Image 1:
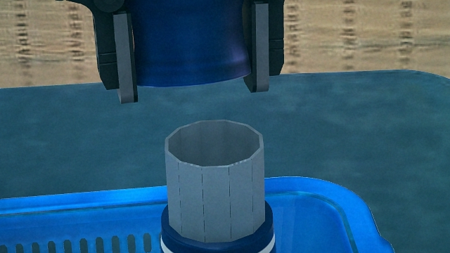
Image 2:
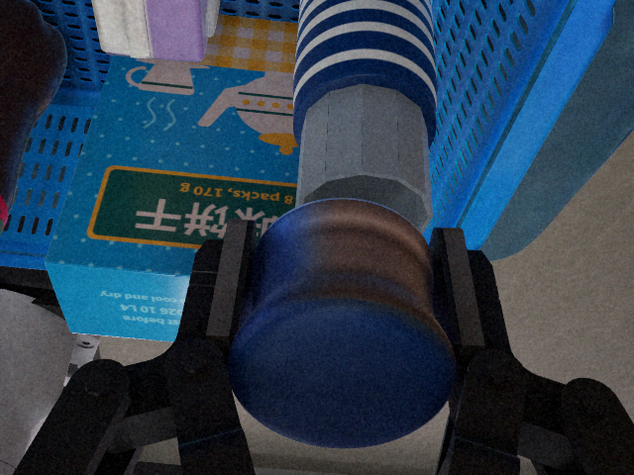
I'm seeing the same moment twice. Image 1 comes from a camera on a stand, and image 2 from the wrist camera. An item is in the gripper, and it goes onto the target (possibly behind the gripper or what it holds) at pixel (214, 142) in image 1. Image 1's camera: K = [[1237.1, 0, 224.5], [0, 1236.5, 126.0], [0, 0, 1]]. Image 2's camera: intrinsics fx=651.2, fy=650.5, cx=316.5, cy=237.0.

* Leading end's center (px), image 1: (192, 77)
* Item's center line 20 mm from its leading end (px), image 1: (187, 27)
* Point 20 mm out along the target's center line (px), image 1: (212, 98)
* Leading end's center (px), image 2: (342, 272)
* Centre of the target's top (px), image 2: (363, 216)
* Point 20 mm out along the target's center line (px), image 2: (362, 273)
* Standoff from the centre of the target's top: 25.7 mm
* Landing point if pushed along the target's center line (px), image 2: (344, 195)
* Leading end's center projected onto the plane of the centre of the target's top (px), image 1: (195, 133)
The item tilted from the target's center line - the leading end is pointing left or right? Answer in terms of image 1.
Right
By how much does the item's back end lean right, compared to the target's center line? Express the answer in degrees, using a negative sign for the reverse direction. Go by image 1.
-3
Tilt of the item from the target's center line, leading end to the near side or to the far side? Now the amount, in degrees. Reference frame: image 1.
18 deg to the near side
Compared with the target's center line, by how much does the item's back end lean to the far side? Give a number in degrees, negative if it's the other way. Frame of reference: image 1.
18
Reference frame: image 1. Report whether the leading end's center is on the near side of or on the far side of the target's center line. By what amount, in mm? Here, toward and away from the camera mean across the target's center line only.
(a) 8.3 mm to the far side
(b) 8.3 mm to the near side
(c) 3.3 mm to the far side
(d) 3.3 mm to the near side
a
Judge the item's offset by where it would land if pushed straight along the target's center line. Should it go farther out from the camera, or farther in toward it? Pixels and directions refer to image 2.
Farther out from the camera, 9.7 mm.
